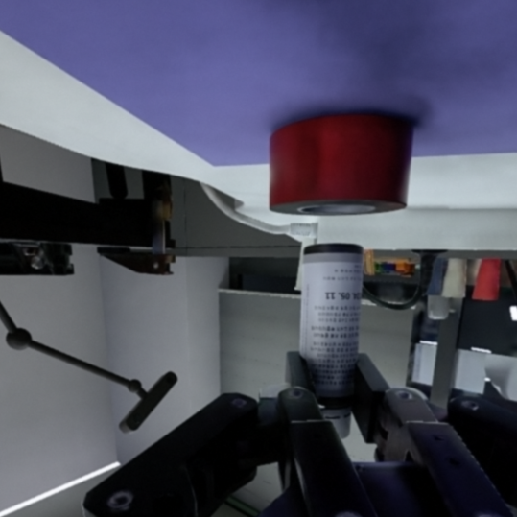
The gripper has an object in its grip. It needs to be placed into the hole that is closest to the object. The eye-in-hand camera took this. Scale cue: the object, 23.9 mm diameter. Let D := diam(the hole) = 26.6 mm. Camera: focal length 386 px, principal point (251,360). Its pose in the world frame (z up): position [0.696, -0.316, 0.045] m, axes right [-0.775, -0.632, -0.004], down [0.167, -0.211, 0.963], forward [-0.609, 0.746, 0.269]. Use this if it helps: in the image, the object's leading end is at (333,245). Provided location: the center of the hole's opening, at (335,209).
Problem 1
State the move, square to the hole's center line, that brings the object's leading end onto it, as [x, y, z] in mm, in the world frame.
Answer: [0.0, -0.1, 0.0]
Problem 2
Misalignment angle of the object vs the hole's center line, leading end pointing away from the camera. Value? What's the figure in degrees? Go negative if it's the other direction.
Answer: 5
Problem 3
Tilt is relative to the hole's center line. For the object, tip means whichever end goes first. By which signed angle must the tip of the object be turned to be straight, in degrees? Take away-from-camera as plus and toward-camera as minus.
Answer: -5°
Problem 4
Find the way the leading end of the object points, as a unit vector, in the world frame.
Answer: [-0.06, 0.07, -1.00]
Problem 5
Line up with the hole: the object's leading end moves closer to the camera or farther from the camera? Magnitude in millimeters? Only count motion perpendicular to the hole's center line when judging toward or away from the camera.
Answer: Hard to tell from this view: somewhere between 3 mm closer and 13 mm farther. I'd look again from closer, or from another side.
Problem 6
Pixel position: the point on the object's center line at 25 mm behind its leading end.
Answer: (330,309)
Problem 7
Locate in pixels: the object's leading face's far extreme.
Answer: (333,249)
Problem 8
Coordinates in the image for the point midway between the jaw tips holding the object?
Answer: (324,373)
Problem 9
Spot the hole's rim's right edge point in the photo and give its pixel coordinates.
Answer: (371,209)
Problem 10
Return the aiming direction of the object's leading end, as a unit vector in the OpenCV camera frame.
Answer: [0.01, -0.98, -0.18]
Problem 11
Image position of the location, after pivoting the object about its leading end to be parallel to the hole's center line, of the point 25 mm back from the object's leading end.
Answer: (329,308)
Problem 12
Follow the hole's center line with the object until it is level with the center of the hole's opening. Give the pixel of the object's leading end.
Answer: (335,209)
